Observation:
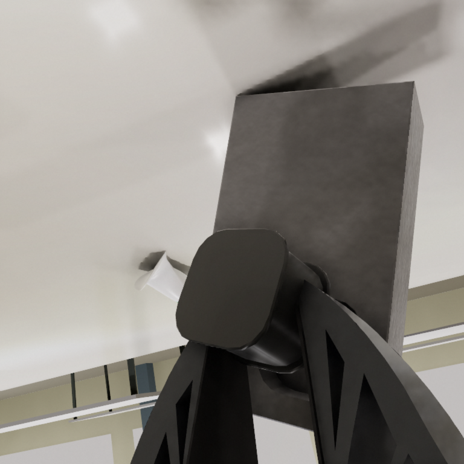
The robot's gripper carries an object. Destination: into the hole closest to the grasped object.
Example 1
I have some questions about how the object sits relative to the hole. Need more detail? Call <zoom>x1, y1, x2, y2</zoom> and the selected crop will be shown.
<zoom>140, 210, 390, 460</zoom>
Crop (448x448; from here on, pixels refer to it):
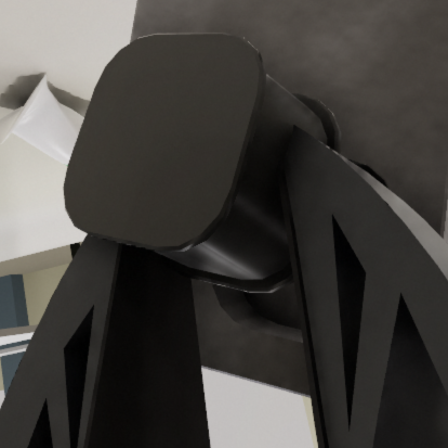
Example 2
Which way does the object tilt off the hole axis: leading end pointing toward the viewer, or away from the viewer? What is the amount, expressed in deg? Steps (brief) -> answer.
Leading end at (248, 188)
20 mm back along its center line: (160, 135)
If it were straight, that would be at (186, 178)
The difference has a component of 33.3 px away from the viewer
At about 7.54 px/mm, that's 33.3 / 7.54 = 4.4 mm
Its rear end leans asin(4.4 / 20) = 13° that way, so its leading end points toward the viewer
=> Toward, 13°
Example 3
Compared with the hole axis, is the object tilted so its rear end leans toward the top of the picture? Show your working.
Leading end at (248, 188)
20 mm back along its center line: (160, 135)
If it were straight, that would be at (186, 178)
The difference has a component of 42.5 px toward the top of the picture
At about 8.51 px/mm, that's 42.5 / 8.51 = 5.0 mm
Its rear end leans asin(5.0 / 20) = 14° that way, so its leading end points toward the bottom of the picture
=> Yes
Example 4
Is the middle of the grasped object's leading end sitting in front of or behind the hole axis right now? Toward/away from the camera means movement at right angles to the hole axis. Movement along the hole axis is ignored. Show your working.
Leading end at (248, 188), hole at (299, 244)
Gap along the axis ≈ 28.4 mm
Pushed straight in, it lands at (310, 199)
Its miss has a component of 8.1 px toward the viewer
Scale that way ≈ 5.83 px/mm
Offset = 8.1 / 5.83 = 1.4 mm
=> In front
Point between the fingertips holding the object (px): (196, 139)
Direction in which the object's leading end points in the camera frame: [0.60, 0.44, 0.67]
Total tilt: 19°
